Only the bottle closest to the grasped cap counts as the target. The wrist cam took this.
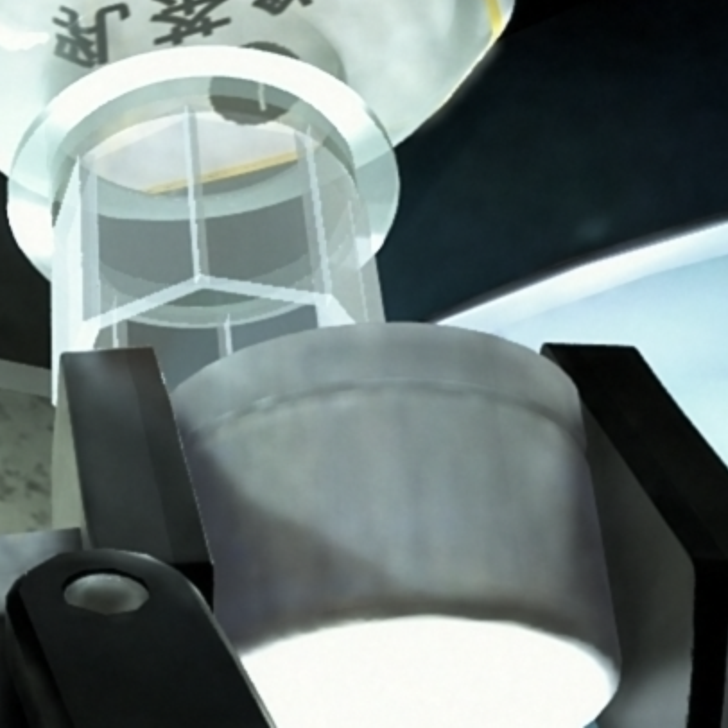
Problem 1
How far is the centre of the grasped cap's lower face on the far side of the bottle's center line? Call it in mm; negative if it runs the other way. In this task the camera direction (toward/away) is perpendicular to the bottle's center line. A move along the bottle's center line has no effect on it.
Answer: -2.6
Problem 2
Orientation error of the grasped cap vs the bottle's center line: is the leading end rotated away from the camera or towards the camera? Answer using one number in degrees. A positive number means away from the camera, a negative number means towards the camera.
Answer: -12
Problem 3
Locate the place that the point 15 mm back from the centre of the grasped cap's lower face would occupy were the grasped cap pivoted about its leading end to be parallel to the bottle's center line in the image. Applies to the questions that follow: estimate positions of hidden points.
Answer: (386, 591)
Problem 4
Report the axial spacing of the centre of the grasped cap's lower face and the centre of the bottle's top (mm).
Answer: 6.4
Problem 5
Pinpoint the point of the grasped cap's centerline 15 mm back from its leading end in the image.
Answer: (385, 612)
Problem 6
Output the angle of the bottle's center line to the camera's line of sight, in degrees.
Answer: 51
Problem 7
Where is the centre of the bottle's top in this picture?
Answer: (220, 388)
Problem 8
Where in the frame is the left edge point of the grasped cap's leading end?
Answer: (149, 437)
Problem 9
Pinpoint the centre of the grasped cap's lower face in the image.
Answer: (361, 421)
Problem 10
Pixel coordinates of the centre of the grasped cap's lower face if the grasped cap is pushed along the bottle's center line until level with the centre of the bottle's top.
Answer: (352, 355)
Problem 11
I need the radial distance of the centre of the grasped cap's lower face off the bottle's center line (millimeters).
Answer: 10.7
